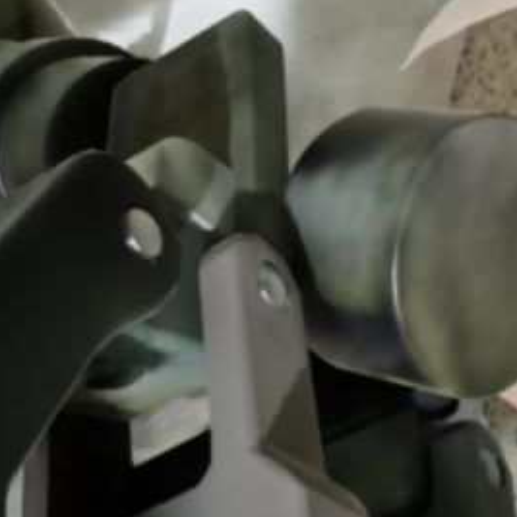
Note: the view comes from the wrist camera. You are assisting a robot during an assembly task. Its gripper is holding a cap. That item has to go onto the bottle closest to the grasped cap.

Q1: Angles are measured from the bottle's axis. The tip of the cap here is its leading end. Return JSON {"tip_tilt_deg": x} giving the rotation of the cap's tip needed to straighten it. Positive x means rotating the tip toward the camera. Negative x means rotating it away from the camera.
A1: {"tip_tilt_deg": -11}
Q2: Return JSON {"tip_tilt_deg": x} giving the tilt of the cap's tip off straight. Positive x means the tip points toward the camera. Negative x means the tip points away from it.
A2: {"tip_tilt_deg": 11}
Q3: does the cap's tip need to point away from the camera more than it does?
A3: yes
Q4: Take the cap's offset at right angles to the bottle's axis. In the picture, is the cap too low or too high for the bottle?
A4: It's too low in the picture.
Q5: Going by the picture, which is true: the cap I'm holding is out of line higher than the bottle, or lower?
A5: lower
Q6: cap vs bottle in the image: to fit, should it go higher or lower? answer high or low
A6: high
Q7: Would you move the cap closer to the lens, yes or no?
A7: Yes
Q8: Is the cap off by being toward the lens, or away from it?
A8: Away from the lens, 13.8 mm.
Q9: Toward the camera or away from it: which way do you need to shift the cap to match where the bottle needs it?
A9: Toward
